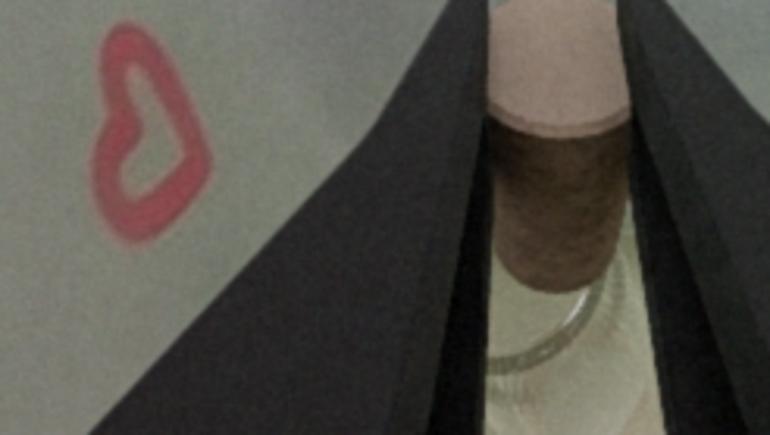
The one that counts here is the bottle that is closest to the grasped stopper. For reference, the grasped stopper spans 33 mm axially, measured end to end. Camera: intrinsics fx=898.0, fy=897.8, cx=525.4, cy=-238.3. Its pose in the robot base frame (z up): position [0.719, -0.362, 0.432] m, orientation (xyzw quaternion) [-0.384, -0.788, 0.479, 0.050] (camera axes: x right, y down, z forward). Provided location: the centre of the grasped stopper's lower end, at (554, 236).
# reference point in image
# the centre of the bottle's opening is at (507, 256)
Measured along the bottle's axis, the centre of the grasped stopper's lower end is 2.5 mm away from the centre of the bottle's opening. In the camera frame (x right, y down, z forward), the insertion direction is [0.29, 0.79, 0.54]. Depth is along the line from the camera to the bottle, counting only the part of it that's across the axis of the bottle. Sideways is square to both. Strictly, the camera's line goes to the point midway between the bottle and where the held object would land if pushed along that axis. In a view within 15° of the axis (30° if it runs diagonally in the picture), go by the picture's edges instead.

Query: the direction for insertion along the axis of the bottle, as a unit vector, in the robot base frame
[0.00, 0.00, -1.00]
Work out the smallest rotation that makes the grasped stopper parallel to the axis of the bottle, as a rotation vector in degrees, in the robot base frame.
[7, 17, 0]
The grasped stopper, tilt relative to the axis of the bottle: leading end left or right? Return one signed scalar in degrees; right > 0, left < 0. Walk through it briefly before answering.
Leading end at (554, 236)
30 mm back along its center line: (559, 73)
If it were straight, that would be at (484, 105)
The difference has a component of 81.0 px right
At about 8.64 px/mm, that's 81.0 / 8.64 = 9.4 mm
Its top leans asin(9.4 / 30) = 18° that way, so its leading end points left
Answer: -18
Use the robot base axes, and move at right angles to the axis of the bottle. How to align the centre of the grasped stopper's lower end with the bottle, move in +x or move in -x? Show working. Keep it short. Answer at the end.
Move right ≈ -6.6 mm, along [-0.97, 0.25, 0.00]
Move away from the camera ≈ 3.2 mm, along [-0.25, -0.97, 0.00]
x: -6.6 × -0.97 + 3.2 × -0.25 = 5.6 mm
Answer: +x
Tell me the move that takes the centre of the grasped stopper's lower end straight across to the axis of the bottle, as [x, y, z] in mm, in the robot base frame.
[5.6, -4.8, 0.0]
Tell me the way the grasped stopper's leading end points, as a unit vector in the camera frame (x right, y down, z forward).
[0.00, 0.89, 0.46]
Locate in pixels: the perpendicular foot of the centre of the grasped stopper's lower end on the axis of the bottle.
(502, 247)
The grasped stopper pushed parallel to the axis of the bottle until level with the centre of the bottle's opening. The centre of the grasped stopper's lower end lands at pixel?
(559, 245)
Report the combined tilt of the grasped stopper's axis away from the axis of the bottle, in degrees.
18
